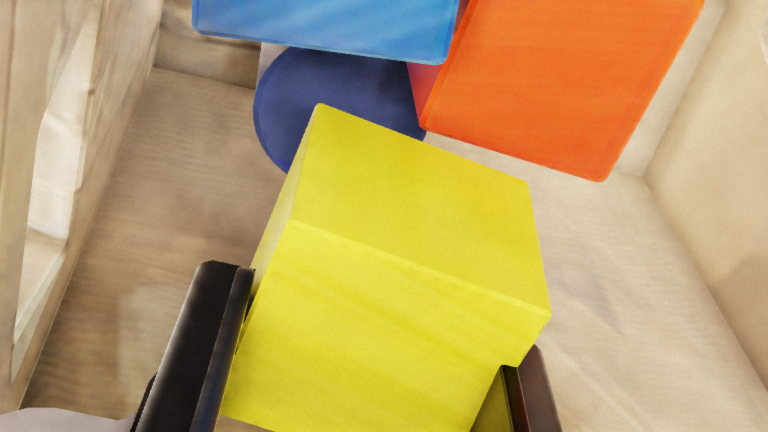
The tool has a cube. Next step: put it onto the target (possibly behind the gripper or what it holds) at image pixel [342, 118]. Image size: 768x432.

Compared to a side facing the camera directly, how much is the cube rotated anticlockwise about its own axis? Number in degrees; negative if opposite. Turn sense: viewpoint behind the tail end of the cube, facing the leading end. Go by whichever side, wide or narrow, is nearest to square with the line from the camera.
-18

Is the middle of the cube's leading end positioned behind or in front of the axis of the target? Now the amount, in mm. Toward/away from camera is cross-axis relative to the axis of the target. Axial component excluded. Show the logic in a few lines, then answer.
Leading end at [383, 228], target at [342, 118]
Gap along the axis ≈ 31.6 mm
Pushed straight on, it lands at [371, 121]
Its miss has a component of 5.4 px away from the viewer
Scale that way ≈ 5.48 px/mm
Offset = 5.4 / 5.48 = 1.0 mm
=> 1.0 mm behind

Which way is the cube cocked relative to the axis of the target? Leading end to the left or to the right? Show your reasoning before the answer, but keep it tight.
Leading end at [383, 228]
20 mm back along its center line: [375, 324]
If it were straight, that would be at [393, 323]
The difference has a component of 17.9 px to the left
At about 8.57 px/mm, that's 17.9 / 8.57 = 2.1 mm
Its tail end leans asin(2.1 / 20) = 6° that way, so its leading end points to the right
=> right
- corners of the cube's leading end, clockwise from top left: [317, 99], [530, 181], [438, 337], [247, 271]
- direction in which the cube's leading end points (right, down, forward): [0.05, -0.55, 0.83]
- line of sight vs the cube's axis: 34 degrees
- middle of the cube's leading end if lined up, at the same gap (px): [347, 224]
